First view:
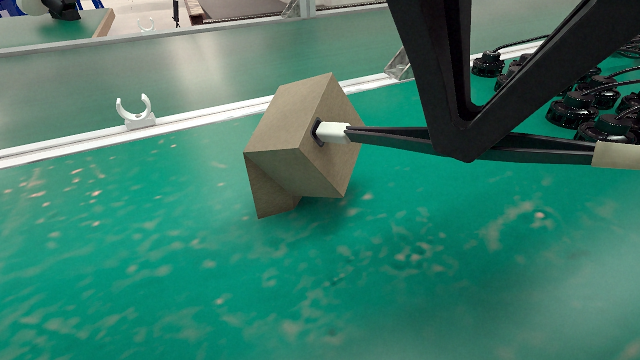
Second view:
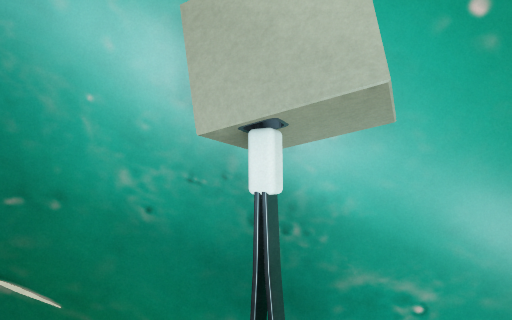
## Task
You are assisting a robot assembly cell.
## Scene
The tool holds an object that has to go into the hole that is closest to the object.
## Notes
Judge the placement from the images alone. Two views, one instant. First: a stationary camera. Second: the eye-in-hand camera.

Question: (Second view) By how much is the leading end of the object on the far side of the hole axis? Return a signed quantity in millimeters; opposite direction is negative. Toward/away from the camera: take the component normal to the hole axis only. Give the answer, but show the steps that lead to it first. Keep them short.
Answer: The second view: leading end at (265, 129), hole at (263, 126)
The first view: leading end at (321, 131), hole at (319, 132)
Let g be the gap along the axis, d the offset away from the second view's camera, and s the offset to the right in the second view
s ≈ 0.3 mm
In the second view it looks 0.9 mm out along the axis: 0.97 g + 0.26 d = 0.9
In the first view it looks -0.2 mm across the axis (down is positive): 0.9 d - 0.43 s = -0.2
Solving: g = 0.9 mm, d = -0.1 mm
Answer: -0.1
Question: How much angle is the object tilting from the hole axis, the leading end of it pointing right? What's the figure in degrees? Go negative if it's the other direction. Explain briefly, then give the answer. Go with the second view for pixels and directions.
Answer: Leading end at (265, 129)
50 mm back along its center line: (267, 303)
If it were straight, that would be at (294, 307)
The difference has a component of 26.6 px left
At about 3.61 px/mm, that's 26.6 / 3.61 = 7.4 mm
Its back end leans asin(7.4 / 50) = 9° that way, so its leading end points right
Answer: +9
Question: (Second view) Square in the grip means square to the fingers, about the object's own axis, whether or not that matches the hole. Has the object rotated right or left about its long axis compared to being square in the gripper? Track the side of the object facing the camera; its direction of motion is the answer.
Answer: left
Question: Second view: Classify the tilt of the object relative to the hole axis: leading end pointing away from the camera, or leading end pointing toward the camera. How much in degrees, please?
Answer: toward, 5 degrees
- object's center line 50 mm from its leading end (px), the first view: (409, 139)
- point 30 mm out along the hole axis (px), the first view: (369, 126)
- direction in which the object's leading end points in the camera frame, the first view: [-0.74, -0.17, 0.65]
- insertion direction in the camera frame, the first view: [-0.79, 0.00, 0.61]
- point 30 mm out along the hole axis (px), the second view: (280, 229)
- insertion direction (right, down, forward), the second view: [-0.15, -0.97, 0.17]
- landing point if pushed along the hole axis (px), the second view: (264, 126)
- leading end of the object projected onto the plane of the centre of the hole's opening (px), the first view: (319, 131)
